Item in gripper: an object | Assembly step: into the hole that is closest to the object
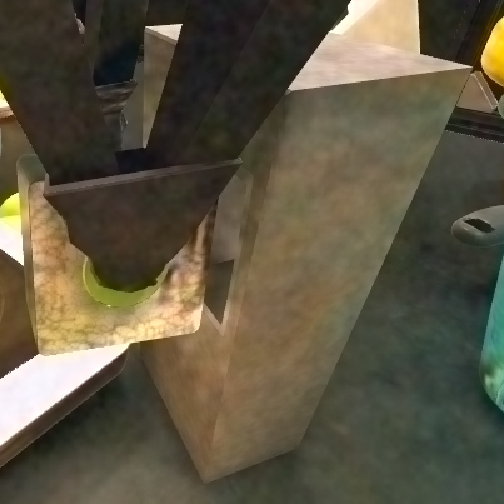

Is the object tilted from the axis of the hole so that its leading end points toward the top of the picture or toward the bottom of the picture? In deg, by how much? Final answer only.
down, 7 degrees

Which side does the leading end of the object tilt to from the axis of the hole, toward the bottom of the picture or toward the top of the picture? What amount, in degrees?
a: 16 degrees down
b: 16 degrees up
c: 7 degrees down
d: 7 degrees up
c

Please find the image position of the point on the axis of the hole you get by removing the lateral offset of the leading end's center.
x=188, y=241

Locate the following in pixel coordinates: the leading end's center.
x=188, y=241

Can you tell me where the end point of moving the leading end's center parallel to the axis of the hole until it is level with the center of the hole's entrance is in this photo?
x=207, y=236

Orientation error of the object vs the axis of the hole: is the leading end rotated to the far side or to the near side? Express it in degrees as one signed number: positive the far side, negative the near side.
2

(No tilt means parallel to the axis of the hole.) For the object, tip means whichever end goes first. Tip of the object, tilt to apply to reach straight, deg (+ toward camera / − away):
2°

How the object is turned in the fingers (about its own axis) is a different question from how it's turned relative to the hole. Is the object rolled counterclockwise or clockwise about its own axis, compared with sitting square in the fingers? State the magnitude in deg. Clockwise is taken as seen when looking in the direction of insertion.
counterclockwise, 12 degrees

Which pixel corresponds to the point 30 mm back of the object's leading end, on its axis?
x=61, y=252

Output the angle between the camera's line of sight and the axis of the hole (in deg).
64 degrees

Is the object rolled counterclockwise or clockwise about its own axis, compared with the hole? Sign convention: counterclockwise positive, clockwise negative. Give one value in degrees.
10

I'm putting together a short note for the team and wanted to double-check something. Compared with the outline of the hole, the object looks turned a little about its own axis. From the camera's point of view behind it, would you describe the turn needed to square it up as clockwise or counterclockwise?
Clockwise

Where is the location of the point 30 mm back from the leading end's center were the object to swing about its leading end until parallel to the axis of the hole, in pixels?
x=63, y=268

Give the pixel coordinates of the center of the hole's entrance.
x=207, y=237

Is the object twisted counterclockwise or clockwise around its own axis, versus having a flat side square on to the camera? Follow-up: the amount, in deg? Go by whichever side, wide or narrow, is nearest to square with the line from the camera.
clockwise, 25 degrees

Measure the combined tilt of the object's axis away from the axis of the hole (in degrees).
7 degrees
